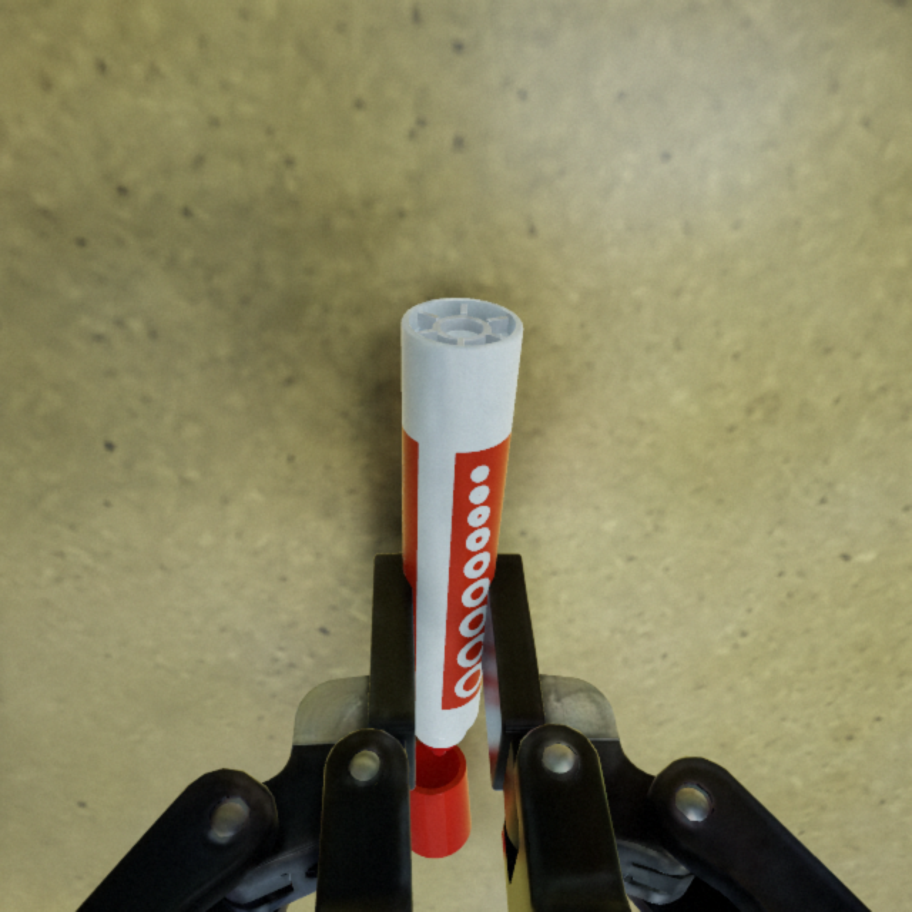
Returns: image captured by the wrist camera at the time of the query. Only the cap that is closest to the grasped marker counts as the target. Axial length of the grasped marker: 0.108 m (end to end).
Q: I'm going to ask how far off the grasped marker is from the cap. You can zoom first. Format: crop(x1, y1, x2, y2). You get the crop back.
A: crop(310, 590, 590, 870)
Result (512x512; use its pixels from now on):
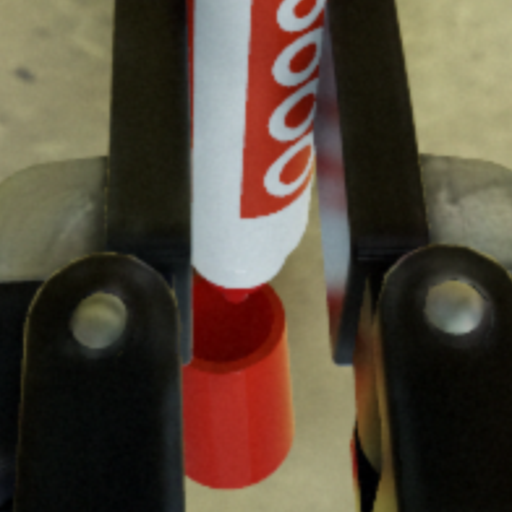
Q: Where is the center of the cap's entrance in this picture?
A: [223, 318]
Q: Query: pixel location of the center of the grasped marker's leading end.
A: [235, 291]
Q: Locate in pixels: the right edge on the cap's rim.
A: [273, 314]
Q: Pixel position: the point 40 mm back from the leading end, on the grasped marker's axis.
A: [246, 77]
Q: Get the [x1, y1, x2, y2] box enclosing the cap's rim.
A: [173, 277, 273, 362]
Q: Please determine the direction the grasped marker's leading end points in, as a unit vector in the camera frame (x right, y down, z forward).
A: [-0.05, 0.82, 0.57]
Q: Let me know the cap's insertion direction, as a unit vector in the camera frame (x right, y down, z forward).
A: [0.03, 0.88, 0.48]
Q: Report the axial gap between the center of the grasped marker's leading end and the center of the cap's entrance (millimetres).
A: 8.6 mm
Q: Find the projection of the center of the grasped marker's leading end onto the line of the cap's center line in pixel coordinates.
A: [220, 273]
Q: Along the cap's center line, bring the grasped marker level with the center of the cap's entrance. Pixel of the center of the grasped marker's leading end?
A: [237, 336]
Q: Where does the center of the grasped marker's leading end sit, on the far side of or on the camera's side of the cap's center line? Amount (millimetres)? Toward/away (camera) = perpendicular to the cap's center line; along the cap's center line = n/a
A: camera's side, 2.9 mm
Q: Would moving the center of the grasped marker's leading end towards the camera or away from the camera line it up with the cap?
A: away
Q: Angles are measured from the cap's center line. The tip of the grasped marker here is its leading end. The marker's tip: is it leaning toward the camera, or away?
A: away
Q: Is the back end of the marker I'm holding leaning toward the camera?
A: Yes.
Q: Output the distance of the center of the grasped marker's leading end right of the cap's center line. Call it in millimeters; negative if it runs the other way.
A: 1.8
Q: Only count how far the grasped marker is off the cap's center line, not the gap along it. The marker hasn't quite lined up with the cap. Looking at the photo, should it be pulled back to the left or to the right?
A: It should be pulled back to the left.
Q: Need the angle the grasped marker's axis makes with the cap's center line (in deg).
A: 7°
